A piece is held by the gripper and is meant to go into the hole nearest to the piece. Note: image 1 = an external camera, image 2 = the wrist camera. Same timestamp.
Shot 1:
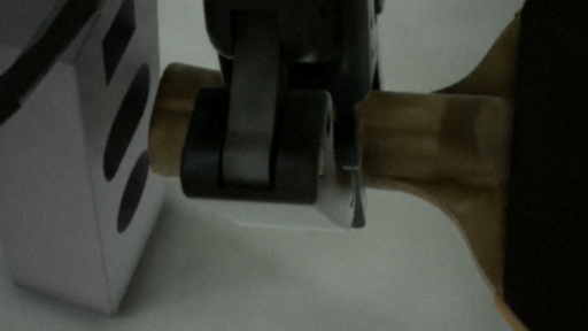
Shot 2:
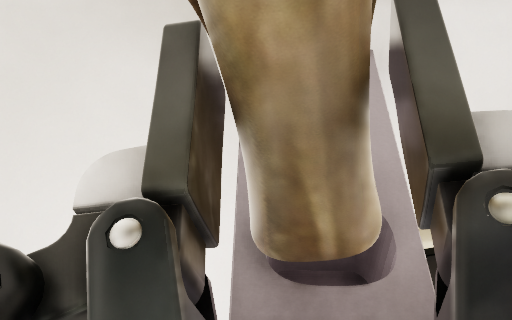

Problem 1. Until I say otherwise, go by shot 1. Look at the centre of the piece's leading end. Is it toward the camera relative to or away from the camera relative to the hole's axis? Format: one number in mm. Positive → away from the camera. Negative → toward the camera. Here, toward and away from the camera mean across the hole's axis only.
+2.4
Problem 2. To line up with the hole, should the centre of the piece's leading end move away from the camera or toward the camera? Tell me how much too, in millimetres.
2.4 mm toward
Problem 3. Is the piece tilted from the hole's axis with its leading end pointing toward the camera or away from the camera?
Away
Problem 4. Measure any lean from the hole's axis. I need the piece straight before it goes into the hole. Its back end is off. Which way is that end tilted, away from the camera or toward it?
Toward the camera.
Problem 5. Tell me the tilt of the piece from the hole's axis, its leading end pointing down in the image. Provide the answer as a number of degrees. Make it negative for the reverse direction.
+12
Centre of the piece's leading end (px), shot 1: (162, 119)
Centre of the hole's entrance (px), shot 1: (127, 122)
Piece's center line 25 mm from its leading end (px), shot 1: (245, 127)
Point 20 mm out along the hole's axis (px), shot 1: (192, 143)
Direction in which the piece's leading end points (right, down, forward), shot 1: [-0.98, -0.10, 0.15]
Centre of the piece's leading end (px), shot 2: (315, 218)
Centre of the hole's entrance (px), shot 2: (329, 240)
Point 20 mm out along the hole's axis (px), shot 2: (336, 190)
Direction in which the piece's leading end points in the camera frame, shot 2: [0.15, 0.59, 0.79]
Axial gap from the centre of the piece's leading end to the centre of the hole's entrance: 8.9 mm
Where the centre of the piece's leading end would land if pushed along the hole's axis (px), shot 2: (312, 239)
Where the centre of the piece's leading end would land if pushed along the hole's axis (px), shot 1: (133, 110)
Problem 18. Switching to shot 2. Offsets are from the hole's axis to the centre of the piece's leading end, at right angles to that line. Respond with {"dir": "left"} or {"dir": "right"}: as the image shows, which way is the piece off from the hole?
{"dir": "left"}
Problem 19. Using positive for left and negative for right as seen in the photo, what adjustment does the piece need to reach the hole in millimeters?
-4.5 mm
